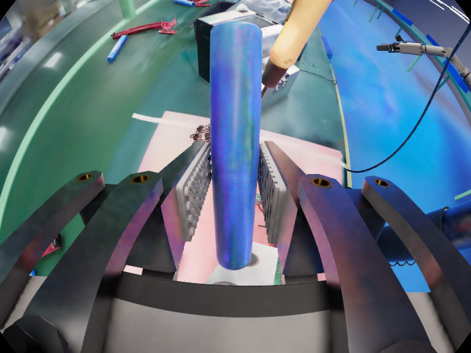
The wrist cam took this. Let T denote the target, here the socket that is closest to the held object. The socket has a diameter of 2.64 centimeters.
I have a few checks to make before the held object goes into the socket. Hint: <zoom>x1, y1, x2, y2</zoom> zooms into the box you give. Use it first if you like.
<zoom>110, 113, 350, 353</zoom>
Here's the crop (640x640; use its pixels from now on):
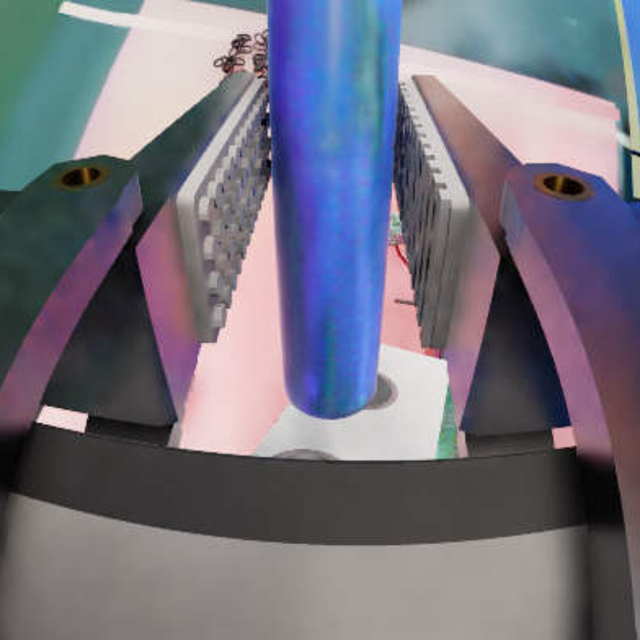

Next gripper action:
Tilt the held object's tail end 8° right and 15° away from the camera, pivoting on its leading end. Shift the held object 0.9 mm right and 3.3 mm toward the camera. Then slide it straight in.
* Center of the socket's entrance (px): (311, 482)
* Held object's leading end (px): (330, 389)
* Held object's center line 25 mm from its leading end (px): (330, 320)
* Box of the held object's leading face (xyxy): [285, 359, 374, 423]
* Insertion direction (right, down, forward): [-0.18, 0.97, 0.18]
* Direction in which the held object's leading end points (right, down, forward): [-0.01, 0.92, 0.40]
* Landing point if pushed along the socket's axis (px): (310, 475)
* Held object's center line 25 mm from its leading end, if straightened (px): (347, 309)
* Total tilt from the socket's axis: 17°
